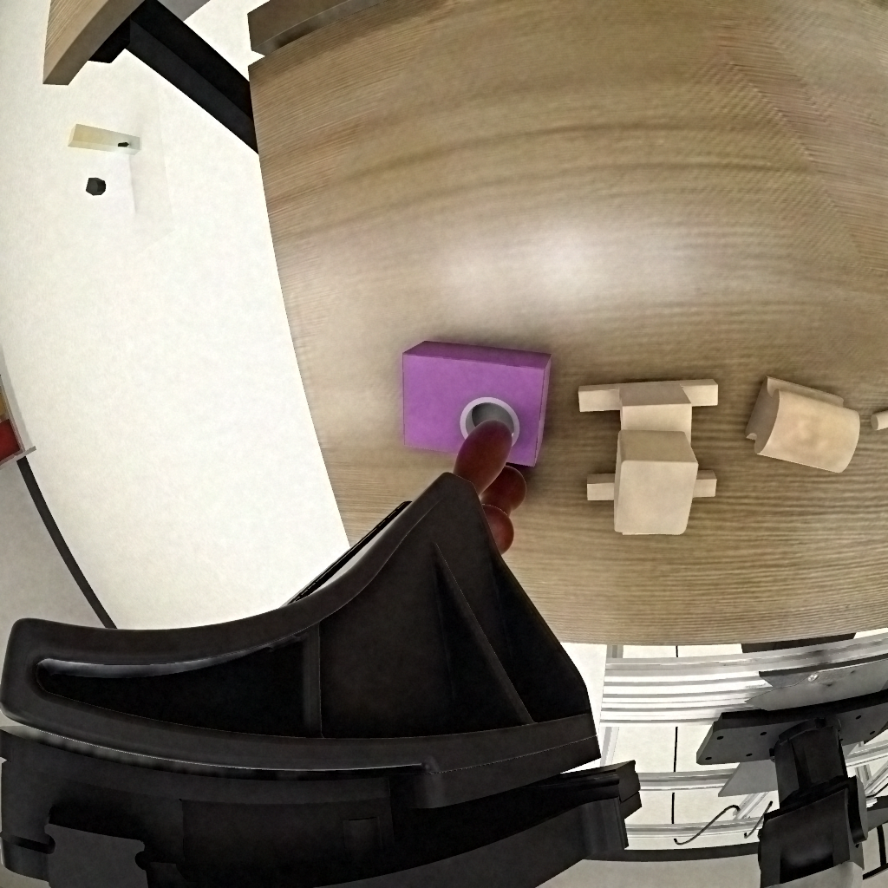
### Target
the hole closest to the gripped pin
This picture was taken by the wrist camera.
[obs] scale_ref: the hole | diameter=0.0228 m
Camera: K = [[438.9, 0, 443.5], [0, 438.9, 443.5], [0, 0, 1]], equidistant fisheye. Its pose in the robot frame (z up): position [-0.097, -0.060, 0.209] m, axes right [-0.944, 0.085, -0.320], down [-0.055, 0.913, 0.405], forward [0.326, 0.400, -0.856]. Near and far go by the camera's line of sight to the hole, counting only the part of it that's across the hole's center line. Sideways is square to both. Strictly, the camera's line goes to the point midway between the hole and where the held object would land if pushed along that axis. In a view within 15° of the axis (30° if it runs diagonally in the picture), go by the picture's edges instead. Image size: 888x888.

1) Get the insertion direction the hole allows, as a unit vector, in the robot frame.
[0.00, 0.00, -1.00]
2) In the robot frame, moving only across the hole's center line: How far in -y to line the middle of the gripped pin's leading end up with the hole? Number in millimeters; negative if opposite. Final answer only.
1.2
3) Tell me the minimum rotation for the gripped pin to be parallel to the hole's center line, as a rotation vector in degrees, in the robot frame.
[0, 0, 0]
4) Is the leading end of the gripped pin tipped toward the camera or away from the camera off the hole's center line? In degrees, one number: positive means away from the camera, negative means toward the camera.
-0.3
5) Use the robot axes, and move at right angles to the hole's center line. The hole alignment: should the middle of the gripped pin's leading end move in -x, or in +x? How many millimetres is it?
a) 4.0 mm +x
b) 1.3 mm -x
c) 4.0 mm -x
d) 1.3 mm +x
a
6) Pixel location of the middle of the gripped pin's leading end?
(493, 436)
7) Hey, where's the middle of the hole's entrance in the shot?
(489, 426)
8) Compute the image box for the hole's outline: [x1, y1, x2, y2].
[465, 402, 514, 448]
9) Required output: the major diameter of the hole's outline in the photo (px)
50 px
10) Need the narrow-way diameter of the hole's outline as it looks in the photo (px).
45 px
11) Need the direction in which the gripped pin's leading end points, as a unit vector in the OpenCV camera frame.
[0.32, -0.41, 0.85]
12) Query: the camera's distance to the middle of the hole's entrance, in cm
19.9 cm
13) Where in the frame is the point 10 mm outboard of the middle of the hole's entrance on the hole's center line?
(484, 434)
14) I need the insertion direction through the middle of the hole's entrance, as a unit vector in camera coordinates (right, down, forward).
[0.32, -0.41, 0.86]
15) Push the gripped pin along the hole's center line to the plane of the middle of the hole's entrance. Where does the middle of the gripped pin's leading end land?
(498, 429)
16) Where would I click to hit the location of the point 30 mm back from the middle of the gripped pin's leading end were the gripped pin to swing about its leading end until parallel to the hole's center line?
(476, 467)
